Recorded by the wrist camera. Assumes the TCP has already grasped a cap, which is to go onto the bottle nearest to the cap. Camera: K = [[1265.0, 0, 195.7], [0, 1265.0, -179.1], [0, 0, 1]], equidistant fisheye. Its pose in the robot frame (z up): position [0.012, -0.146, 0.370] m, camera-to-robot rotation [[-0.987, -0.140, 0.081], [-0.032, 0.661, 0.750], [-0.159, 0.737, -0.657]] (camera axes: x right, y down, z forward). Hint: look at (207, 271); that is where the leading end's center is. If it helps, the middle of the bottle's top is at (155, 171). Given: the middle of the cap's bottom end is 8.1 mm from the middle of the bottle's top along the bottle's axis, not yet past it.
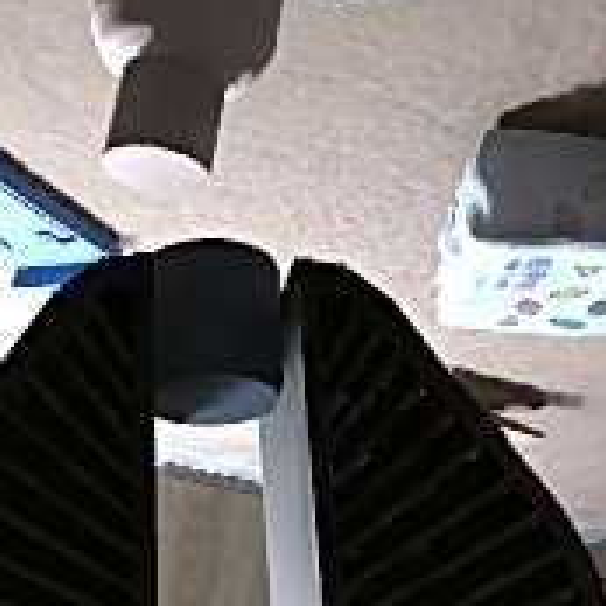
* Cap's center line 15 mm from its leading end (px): (211, 401)
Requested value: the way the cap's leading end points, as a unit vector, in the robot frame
[0.18, 0.14, -0.97]
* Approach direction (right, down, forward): [0.16, -0.74, 0.66]
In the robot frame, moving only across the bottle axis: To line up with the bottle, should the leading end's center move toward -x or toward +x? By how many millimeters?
+x, 7 mm
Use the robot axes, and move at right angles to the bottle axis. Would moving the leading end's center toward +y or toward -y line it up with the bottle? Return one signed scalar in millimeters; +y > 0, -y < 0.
-5
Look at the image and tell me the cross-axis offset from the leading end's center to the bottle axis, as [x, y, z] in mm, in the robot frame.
[6.9, -5.1, 0.0]
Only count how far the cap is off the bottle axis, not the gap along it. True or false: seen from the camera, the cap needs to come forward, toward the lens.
True
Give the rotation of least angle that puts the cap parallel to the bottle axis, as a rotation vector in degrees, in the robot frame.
[-8, 10, 0]
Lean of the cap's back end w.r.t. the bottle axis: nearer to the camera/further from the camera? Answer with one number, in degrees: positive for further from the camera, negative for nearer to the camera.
-9
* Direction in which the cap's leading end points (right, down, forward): [-0.03, -0.65, 0.76]
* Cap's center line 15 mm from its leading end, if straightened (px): (183, 406)
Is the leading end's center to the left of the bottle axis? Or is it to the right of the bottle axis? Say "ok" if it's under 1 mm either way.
Right
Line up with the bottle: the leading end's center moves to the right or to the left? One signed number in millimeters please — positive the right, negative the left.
-7
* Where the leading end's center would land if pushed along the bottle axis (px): (218, 202)
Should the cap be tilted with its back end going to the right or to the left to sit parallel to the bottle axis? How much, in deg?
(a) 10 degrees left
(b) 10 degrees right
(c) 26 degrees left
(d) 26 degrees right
a
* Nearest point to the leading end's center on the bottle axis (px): (141, 242)
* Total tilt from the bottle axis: 13 degrees
